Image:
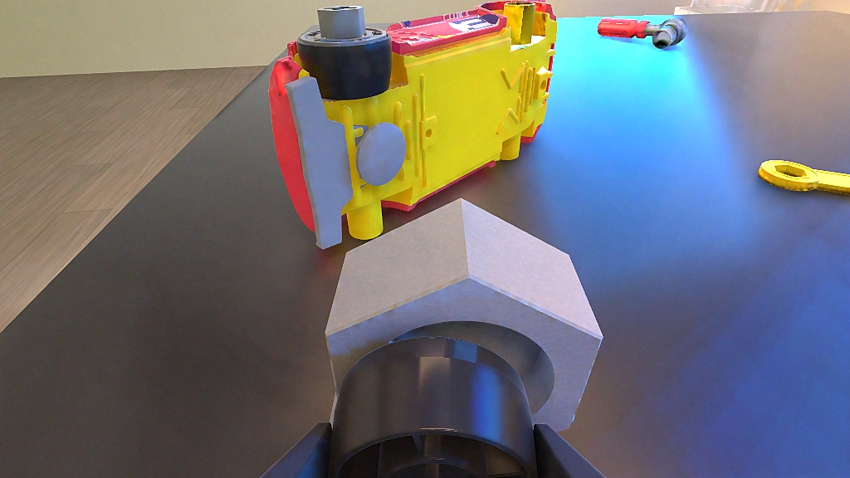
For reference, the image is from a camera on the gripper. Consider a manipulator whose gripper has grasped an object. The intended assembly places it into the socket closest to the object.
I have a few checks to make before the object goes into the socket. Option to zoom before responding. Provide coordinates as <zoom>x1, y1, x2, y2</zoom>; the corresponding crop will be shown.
<zoom>210, 108, 580, 478</zoom>
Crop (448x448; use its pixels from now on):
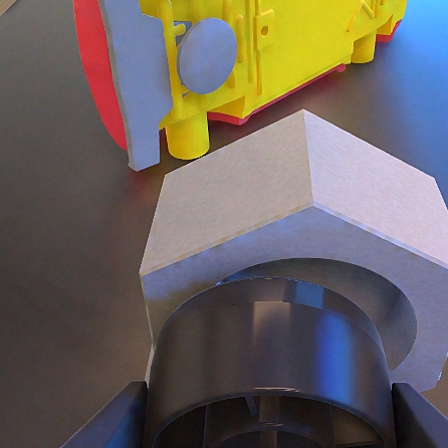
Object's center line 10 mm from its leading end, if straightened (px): (268, 400)
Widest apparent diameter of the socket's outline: 228 px
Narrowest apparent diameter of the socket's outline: 141 px
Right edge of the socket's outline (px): (416, 335)
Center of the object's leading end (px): (268, 354)
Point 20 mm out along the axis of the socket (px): (307, 429)

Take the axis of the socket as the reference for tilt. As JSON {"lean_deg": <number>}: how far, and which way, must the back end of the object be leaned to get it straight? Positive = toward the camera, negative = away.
{"lean_deg": -3.1}

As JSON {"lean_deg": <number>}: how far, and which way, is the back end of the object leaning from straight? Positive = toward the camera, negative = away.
{"lean_deg": 3.1}
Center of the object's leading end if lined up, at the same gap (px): (303, 354)
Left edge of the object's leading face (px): (158, 357)
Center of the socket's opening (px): (302, 337)
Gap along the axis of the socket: 4.2 mm
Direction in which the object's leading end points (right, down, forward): [0.01, -0.53, 0.85]
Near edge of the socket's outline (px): (302, 257)
